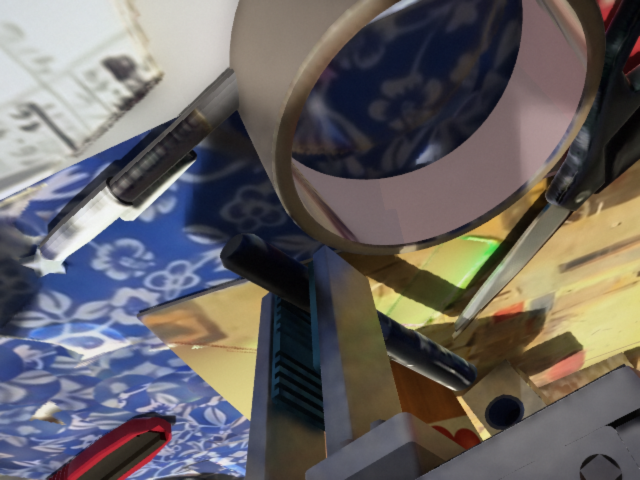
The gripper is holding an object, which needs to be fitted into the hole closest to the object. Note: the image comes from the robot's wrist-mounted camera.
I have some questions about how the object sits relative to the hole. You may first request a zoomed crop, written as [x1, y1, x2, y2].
[380, 240, 620, 480]
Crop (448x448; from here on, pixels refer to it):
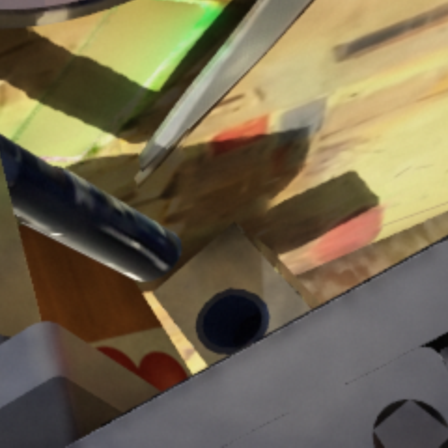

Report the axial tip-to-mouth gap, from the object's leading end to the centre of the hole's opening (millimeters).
85.6

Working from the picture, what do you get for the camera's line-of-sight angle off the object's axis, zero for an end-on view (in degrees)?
32

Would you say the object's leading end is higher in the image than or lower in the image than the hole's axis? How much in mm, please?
5.8 mm higher

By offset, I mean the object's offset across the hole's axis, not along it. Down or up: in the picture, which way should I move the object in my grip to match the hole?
down

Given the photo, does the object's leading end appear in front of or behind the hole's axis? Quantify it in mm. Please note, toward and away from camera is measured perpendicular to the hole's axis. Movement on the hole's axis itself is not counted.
7.7 mm in front

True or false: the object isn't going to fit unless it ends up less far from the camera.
False

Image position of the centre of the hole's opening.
(231, 321)

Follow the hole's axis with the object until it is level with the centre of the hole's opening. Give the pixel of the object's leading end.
(261, 317)

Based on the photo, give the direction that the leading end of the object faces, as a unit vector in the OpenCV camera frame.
[0.67, 0.45, 0.59]

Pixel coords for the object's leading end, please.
(157, 257)

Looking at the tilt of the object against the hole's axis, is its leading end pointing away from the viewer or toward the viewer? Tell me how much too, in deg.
7° toward

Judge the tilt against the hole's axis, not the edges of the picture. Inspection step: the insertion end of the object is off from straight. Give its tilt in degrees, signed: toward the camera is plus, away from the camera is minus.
7°

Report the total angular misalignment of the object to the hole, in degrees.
7
